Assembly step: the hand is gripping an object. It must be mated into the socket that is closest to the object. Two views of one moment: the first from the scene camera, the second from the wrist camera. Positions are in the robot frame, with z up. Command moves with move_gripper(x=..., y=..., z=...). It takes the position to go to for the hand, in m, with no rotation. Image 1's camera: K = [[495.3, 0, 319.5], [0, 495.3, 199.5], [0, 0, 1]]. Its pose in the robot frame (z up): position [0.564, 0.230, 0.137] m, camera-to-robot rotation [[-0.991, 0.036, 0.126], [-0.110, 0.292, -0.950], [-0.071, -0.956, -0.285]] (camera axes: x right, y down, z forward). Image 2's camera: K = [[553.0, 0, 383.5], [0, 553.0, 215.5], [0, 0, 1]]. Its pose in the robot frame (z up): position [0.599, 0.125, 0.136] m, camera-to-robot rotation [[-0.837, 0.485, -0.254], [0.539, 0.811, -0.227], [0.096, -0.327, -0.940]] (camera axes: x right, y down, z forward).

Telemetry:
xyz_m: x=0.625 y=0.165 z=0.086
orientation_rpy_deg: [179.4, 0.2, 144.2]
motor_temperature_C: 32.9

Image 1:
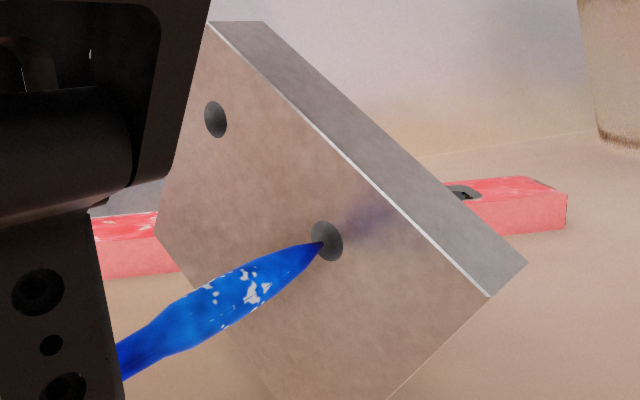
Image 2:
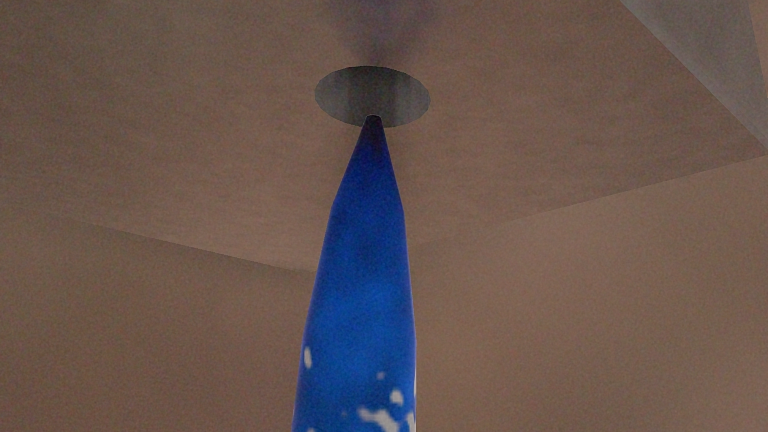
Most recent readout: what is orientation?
[179.4, 0.2, 144.2]

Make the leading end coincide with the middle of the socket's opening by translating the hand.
move_gripper(x=0.624, y=0.163, z=0.086)
